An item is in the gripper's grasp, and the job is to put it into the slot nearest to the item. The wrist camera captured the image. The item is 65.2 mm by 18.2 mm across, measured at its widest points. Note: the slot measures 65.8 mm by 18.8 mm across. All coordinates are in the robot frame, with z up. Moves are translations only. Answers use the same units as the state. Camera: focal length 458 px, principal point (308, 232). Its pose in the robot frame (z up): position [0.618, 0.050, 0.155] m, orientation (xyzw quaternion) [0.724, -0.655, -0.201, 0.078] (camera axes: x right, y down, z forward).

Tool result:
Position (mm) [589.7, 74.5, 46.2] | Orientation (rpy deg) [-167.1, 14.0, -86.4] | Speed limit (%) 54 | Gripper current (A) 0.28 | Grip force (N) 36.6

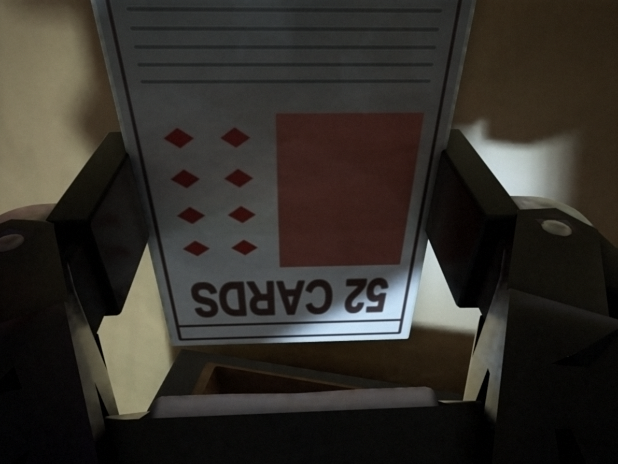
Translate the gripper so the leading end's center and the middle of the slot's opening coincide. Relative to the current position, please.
[-32.4, -5.1, -1.3]

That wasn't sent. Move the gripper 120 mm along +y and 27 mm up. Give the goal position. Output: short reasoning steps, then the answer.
Now at [589.7, 74.5, 46.2]
Move by [0.0, 120.0, 27.0]
x: 589.7 + 0.0 = 589.7
y: 74.5 + 120.0 = 194.5
z: 46.2 + 27.0 = 73.2
Answer: [589.7, 194.5, 73.2]
